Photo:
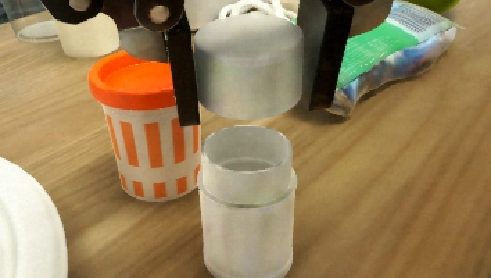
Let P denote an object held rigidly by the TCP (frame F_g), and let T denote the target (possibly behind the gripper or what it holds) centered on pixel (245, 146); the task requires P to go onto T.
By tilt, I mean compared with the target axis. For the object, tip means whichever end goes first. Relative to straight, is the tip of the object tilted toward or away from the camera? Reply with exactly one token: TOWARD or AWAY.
AWAY

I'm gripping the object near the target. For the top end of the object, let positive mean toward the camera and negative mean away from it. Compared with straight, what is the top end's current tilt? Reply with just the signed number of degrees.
4

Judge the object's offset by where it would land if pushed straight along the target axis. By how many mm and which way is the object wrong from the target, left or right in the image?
1 mm right

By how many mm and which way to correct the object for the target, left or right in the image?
1 mm left

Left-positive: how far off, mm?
-1 mm

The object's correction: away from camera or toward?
Toward the camera.

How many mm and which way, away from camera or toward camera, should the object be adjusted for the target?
3 mm toward the camera.

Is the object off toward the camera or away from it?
away
